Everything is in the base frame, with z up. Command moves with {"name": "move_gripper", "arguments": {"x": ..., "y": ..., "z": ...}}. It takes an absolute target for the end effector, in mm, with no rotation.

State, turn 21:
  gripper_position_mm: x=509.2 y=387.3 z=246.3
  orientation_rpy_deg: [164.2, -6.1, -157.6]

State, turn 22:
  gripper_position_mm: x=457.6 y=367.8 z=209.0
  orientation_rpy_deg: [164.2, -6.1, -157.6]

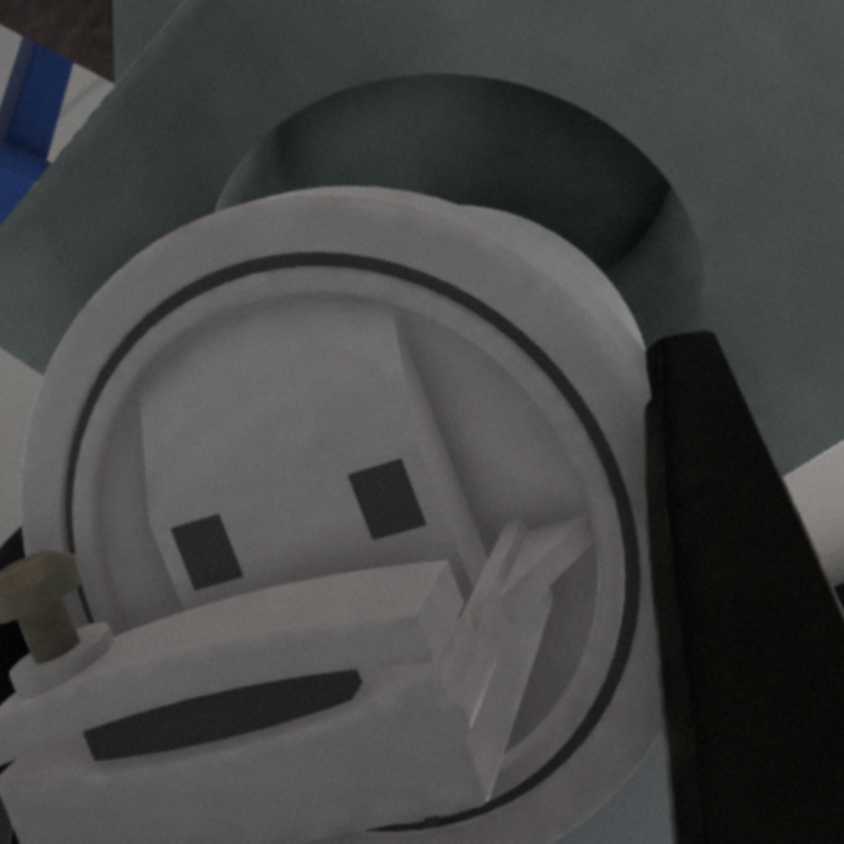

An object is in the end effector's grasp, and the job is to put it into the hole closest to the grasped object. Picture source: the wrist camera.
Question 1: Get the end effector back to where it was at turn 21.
{"name": "move_gripper", "arguments": {"x": 509.2, "y": 387.3, "z": 246.3}}
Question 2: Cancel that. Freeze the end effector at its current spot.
{"name": "move_gripper", "arguments": {"x": 457.6, "y": 367.8, "z": 209.0}}
